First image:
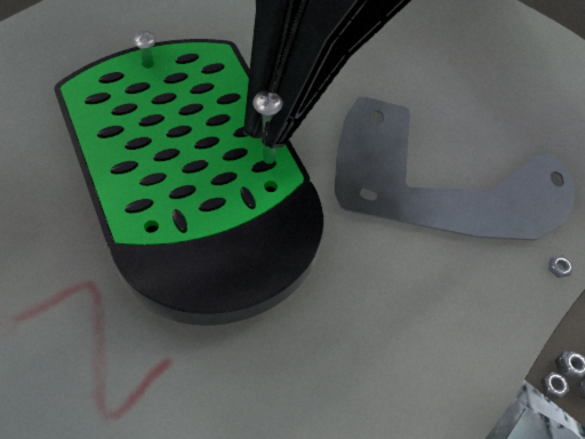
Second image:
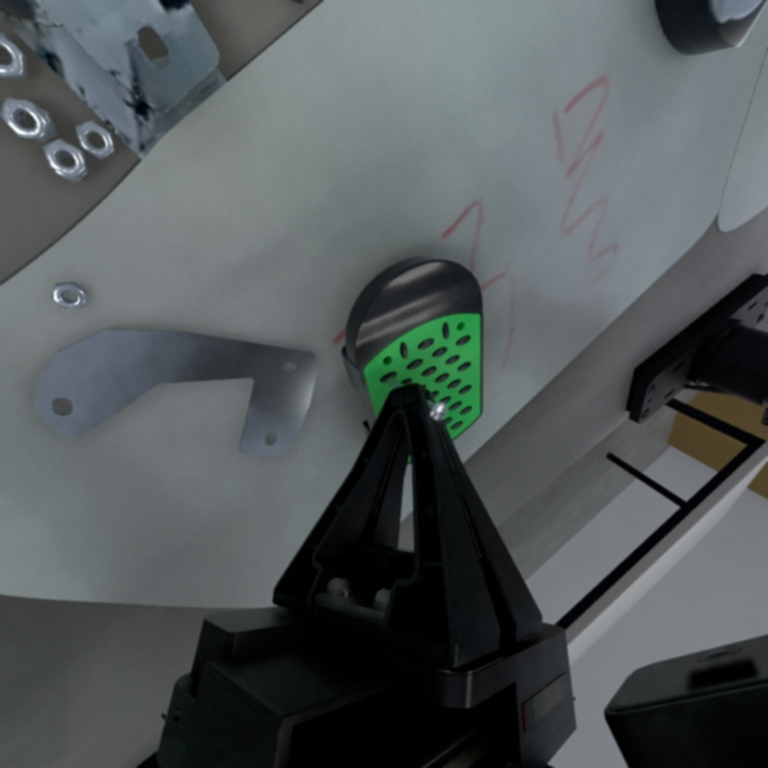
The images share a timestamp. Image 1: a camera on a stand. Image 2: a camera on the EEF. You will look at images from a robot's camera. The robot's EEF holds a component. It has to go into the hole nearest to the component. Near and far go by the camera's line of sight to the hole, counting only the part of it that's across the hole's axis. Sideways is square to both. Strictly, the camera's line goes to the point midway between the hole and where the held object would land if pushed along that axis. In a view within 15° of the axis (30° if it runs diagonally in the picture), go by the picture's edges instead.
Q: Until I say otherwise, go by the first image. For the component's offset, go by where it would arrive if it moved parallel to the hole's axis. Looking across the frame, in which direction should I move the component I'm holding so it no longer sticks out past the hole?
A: To the right.

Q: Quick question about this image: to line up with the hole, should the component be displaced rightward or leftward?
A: It should be displaced rightward.

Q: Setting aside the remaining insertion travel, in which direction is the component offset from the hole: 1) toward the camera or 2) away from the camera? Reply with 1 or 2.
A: 2

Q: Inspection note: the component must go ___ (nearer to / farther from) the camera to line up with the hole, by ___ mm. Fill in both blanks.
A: Nearer to, 7.4 mm

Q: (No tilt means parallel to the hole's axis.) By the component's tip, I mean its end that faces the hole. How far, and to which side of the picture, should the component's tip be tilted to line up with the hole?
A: 3° to the left

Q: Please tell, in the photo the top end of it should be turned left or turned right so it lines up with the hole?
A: right

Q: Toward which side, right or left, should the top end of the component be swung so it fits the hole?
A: right

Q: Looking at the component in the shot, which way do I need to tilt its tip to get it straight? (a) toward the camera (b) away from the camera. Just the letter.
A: a

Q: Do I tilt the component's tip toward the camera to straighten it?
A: Yes.

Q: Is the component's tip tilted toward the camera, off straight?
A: No.
